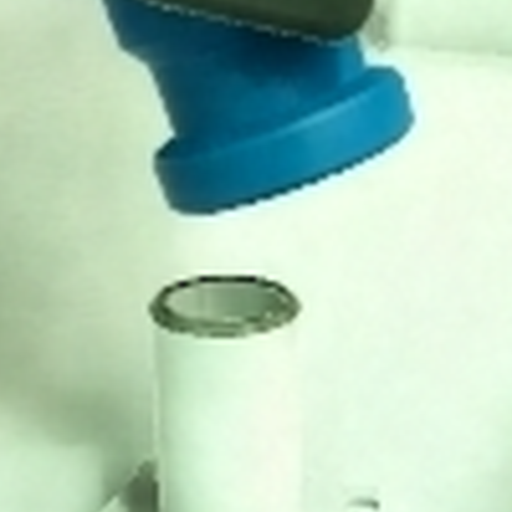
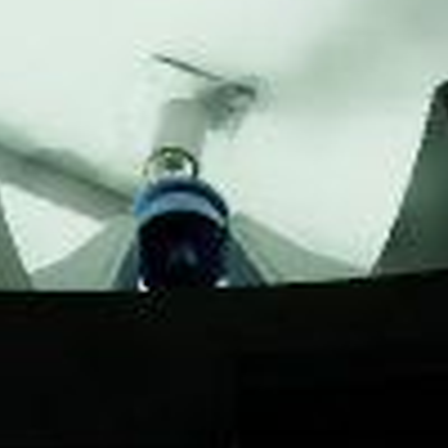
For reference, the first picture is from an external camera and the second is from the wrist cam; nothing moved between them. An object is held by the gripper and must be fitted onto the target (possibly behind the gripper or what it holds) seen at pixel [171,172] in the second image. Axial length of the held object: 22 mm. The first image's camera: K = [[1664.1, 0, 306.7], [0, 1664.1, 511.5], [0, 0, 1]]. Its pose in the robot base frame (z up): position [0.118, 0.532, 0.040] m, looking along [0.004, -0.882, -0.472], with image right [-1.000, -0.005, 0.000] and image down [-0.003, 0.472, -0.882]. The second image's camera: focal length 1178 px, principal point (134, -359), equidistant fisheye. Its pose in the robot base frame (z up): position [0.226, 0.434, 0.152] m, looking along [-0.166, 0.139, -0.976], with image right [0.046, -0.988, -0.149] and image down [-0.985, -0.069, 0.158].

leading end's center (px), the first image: (293, 169)
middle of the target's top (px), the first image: (224, 299)
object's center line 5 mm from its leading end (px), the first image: (263, 81)
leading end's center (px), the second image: (180, 220)
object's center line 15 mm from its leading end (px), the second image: (181, 255)
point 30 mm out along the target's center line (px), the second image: (142, 301)
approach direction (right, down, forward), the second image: [0.15, -0.16, 0.98]
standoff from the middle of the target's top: 6.6 mm
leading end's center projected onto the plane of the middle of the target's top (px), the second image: (185, 194)
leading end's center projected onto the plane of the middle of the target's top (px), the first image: (294, 284)
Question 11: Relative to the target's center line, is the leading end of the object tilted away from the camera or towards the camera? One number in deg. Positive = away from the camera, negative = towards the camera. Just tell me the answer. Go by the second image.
19
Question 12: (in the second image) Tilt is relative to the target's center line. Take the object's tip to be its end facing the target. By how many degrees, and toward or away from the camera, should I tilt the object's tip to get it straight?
19 degrees, toward the camera.
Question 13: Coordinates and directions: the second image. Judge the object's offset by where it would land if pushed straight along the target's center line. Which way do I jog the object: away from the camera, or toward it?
toward
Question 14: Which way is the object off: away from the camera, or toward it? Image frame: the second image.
away
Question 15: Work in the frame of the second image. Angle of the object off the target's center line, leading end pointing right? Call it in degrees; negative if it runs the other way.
-4
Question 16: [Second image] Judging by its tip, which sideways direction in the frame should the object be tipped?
Right
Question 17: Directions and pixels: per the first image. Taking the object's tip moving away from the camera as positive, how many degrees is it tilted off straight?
-7°
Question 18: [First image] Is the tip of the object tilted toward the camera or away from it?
toward
